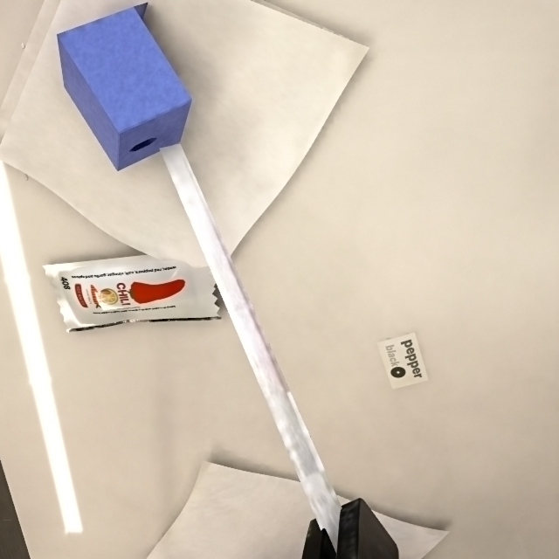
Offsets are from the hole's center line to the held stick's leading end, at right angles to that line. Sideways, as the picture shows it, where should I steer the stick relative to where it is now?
Further left
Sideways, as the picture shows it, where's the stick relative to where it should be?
Too far right
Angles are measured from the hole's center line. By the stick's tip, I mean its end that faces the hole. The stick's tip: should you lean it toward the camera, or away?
toward
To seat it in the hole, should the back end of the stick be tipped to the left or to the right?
right
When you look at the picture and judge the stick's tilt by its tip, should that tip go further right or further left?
The tip should go further left.
